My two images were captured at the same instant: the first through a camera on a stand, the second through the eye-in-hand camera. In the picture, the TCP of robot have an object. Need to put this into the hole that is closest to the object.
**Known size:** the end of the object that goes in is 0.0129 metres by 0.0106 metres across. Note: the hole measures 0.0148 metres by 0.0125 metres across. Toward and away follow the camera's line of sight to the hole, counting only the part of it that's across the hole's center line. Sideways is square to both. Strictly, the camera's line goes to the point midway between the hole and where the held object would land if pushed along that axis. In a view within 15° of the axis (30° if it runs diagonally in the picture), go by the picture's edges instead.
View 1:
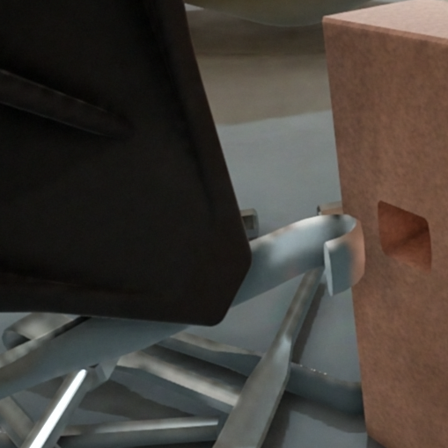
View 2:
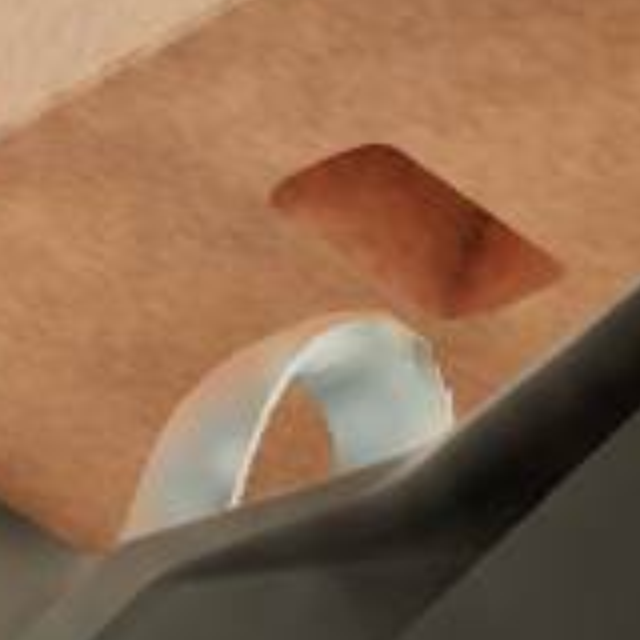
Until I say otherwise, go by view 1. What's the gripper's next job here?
Tilt the object's back end 4 deg toward the bottom of the picture, pivoting on its leading end. Move the object 4 mm toward the bottom of the picture. Then slide it straight in.

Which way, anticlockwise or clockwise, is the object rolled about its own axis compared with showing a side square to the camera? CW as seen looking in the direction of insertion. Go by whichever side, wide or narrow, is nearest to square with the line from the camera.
clockwise
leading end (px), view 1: (358, 240)
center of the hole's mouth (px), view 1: (404, 237)
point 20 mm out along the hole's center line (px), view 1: (320, 283)
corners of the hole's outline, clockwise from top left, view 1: (376, 198), (429, 219), (432, 276), (380, 252)
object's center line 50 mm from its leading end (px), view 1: (45, 378)
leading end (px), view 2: (361, 343)
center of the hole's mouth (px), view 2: (415, 234)
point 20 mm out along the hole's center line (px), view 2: (296, 542)
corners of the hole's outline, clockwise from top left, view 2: (252, 192), (376, 133), (581, 276), (450, 326)
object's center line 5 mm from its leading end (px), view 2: (327, 418)
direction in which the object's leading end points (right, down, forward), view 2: [0.36, -0.79, 0.50]
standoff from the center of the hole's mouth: 9 mm
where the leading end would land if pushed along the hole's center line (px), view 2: (415, 201)
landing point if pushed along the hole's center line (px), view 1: (395, 221)
